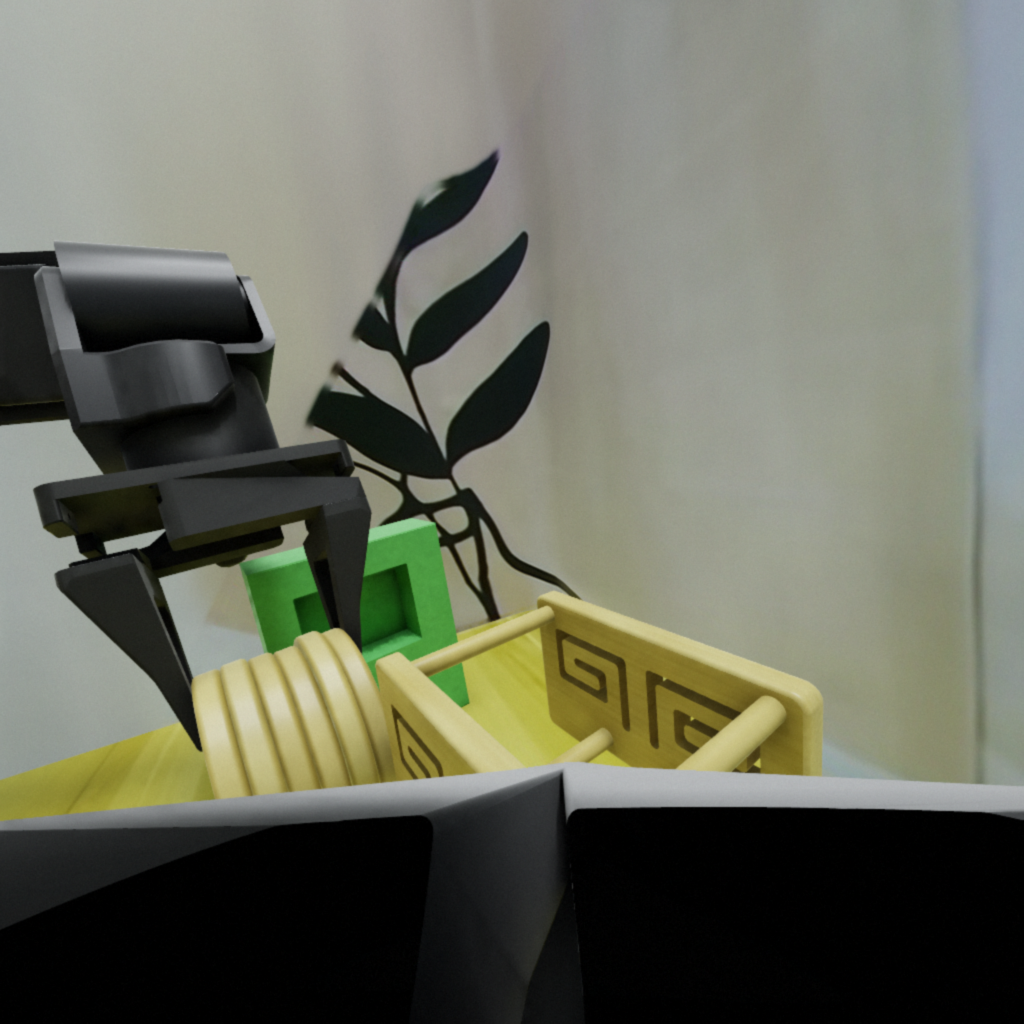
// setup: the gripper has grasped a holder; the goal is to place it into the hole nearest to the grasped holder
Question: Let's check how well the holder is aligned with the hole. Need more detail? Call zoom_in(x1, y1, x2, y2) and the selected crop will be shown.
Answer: zoom_in(250, 380, 810, 940)
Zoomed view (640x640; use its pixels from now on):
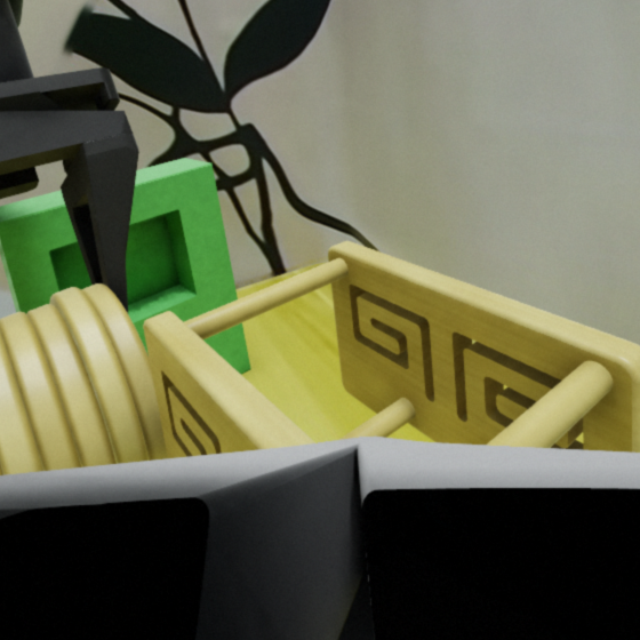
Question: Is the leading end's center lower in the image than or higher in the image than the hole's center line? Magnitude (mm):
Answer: 18.3 mm higher
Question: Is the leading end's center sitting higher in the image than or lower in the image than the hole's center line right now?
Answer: higher
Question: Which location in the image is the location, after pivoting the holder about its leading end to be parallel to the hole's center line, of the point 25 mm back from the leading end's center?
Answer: x=308, y=384
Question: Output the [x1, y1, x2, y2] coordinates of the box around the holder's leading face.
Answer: [140, 240, 357, 488]
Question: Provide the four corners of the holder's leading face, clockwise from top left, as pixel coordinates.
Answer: x=140, y=319, x=343, y=240, x=357, y=378, x=172, y=488
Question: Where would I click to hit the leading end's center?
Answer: x=265, y=353
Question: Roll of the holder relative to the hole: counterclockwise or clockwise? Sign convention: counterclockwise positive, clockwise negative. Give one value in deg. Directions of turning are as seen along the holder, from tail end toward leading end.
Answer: -2
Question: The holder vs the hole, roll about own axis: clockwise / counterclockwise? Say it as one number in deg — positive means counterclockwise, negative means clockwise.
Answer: -2
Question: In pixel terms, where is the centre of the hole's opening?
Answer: x=129, y=275
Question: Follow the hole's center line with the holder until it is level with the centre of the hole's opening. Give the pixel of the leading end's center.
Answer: x=119, y=247
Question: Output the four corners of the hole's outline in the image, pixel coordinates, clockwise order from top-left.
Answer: x=48, y=250, x=178, y=209, x=196, y=295, x=74, y=348
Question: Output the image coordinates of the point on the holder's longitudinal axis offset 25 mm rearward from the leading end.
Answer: x=307, y=386
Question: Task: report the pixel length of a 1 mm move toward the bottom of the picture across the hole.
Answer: 1.6
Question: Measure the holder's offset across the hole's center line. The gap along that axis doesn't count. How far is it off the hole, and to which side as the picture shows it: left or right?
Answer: 5.2 mm to the left
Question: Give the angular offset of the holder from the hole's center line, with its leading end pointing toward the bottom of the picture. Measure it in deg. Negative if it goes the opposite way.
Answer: -1
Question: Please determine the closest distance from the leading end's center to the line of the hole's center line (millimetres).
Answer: 19.0
